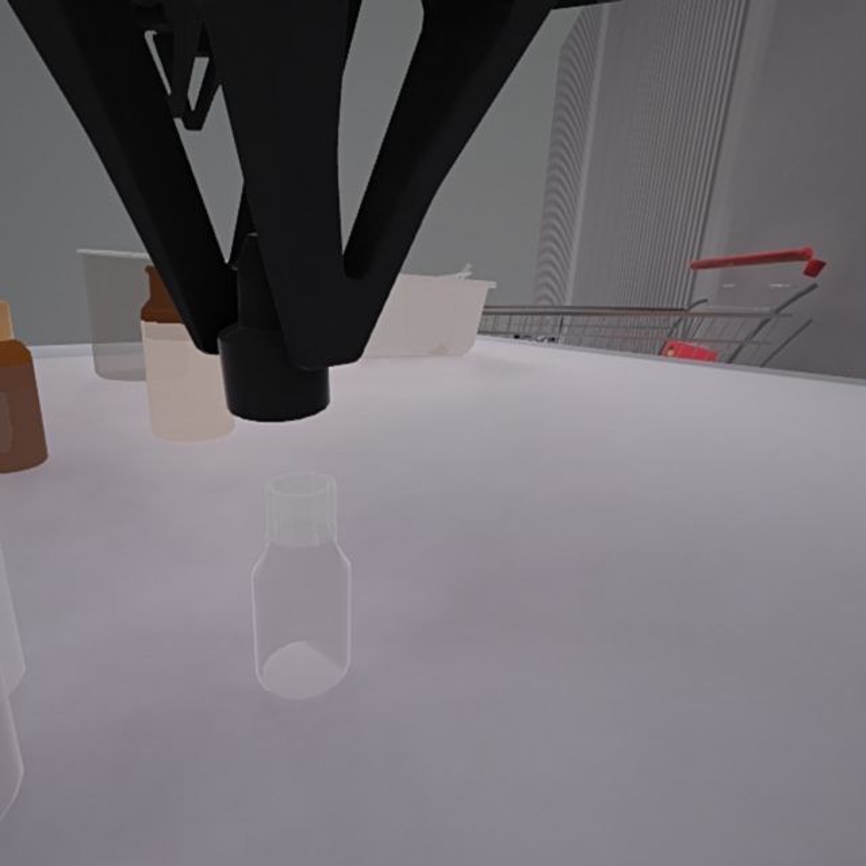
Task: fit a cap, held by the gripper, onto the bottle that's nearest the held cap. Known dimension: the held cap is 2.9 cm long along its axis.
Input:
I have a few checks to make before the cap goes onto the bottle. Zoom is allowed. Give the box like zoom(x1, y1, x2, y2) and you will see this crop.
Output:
zoom(110, 230, 430, 550)
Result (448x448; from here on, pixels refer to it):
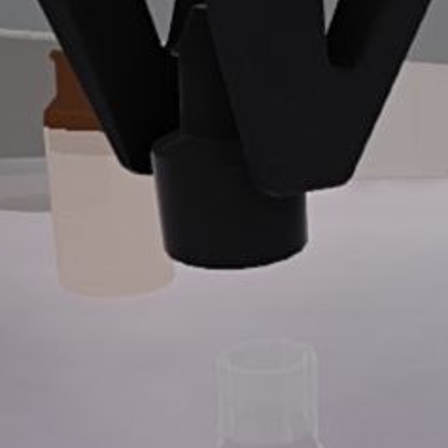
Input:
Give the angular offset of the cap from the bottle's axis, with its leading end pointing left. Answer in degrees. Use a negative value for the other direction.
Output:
-4
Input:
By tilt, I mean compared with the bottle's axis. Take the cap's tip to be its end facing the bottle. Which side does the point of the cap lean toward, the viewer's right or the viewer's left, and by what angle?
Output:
The viewer's right, 4°
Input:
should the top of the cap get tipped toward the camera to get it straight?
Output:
no
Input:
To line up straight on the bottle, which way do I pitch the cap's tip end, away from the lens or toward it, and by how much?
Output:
Toward the lens, 9°
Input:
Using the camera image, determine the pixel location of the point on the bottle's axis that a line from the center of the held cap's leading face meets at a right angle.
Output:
[265, 241]
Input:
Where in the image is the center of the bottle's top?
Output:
[267, 355]
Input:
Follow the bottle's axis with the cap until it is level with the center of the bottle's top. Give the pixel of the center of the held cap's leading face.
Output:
[241, 356]
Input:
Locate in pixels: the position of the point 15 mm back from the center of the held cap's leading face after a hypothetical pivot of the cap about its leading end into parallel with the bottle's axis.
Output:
[235, 126]
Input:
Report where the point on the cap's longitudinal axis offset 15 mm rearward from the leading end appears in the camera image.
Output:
[227, 129]
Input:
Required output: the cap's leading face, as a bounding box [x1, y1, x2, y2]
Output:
[164, 218, 307, 270]
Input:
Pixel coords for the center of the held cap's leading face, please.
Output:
[238, 242]
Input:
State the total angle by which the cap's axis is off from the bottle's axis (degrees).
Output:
10
